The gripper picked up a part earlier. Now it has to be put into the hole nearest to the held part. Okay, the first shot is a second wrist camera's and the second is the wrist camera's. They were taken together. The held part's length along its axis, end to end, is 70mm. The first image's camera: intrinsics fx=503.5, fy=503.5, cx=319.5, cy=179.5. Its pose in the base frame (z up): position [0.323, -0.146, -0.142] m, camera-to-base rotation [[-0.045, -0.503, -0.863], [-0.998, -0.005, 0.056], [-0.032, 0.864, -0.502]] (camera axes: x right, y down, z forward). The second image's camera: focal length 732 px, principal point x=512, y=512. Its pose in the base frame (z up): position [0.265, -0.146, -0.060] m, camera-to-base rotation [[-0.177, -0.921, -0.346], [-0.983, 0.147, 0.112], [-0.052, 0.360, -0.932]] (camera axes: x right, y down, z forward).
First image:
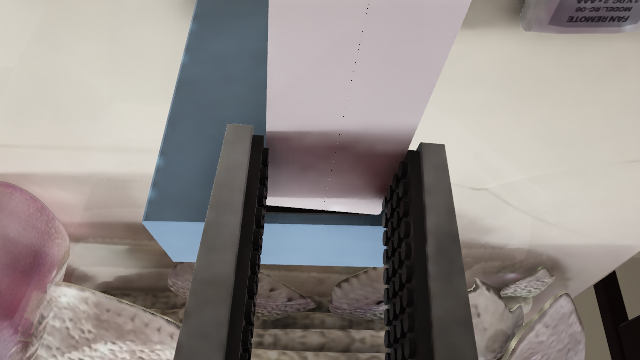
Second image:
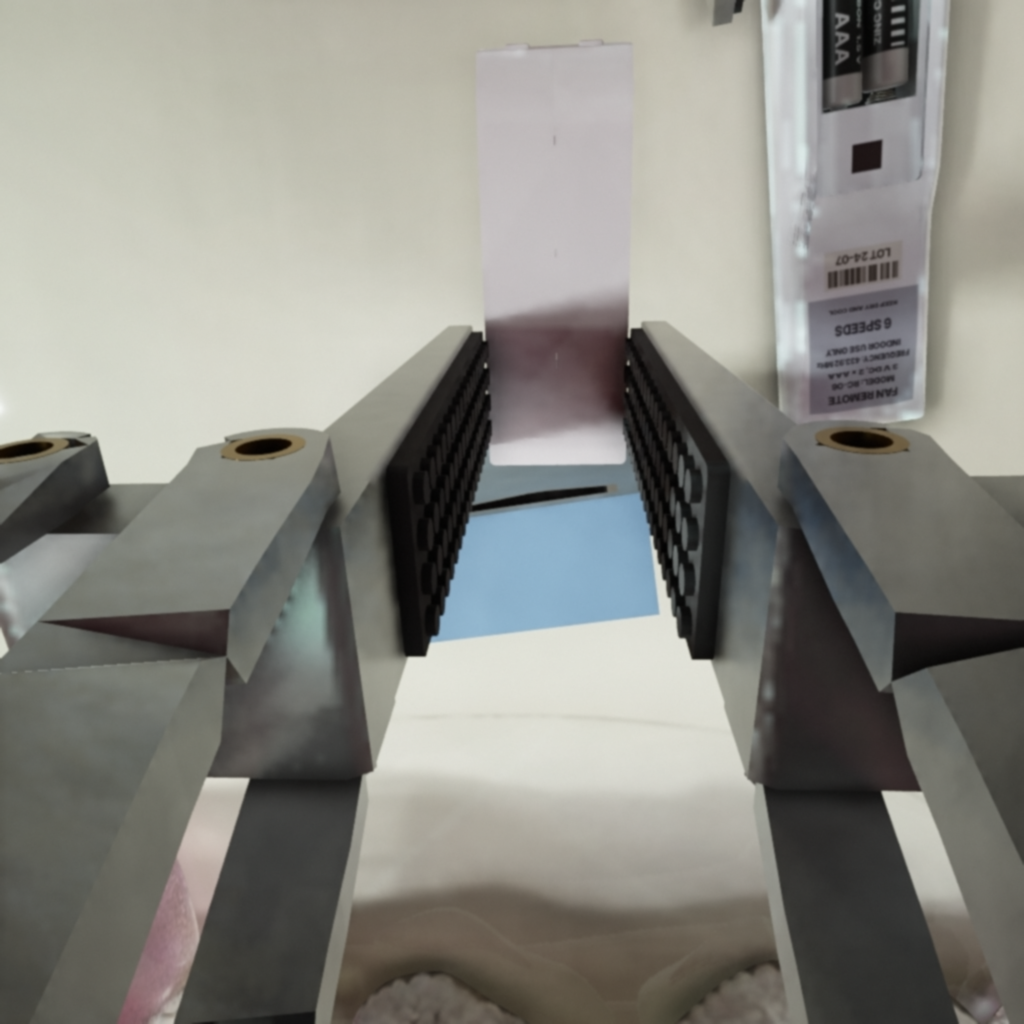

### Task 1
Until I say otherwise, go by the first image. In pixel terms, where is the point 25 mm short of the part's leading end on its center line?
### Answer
x=337, y=134

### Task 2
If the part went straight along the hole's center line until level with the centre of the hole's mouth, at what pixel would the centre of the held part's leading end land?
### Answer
x=323, y=221

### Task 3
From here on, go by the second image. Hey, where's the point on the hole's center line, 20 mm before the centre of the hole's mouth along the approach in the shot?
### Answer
x=519, y=399

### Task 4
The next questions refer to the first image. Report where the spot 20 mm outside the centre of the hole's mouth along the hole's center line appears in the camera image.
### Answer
x=294, y=155

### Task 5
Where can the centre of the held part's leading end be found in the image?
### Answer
x=322, y=206

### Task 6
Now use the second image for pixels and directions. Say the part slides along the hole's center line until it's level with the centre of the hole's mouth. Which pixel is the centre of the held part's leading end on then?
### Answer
x=563, y=502

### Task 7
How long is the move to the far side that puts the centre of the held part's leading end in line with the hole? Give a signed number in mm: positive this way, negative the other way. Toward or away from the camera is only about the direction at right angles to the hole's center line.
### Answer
5.6

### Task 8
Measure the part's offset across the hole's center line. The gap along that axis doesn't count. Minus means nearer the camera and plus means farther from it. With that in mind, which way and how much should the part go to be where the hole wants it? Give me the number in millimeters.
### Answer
+5.6 mm

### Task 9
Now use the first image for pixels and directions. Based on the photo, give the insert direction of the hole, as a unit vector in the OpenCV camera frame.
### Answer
[0.05, 0.50, 0.86]

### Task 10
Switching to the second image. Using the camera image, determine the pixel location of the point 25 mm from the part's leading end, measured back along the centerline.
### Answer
x=556, y=327

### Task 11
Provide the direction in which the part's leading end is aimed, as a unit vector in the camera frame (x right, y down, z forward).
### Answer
[0.03, 0.96, 0.29]

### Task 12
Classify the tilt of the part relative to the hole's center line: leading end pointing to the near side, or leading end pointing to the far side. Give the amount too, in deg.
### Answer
4 degrees to the near side

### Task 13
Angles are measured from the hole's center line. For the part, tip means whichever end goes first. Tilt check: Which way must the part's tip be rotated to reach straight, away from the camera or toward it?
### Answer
The tip must be rotated 4° away from the camera.

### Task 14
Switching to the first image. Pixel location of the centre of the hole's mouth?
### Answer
x=302, y=201

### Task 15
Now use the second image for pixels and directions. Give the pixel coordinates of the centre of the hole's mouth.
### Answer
x=537, y=497

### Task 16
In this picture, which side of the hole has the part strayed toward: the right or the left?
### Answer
It has strayed toward the right.

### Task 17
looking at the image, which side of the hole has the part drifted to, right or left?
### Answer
right

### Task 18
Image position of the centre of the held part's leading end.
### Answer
x=557, y=463

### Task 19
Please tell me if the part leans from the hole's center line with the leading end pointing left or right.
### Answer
Left

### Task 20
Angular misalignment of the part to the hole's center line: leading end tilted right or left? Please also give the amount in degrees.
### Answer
9 degrees left

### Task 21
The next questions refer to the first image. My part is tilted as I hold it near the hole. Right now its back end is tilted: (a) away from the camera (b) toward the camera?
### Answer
a
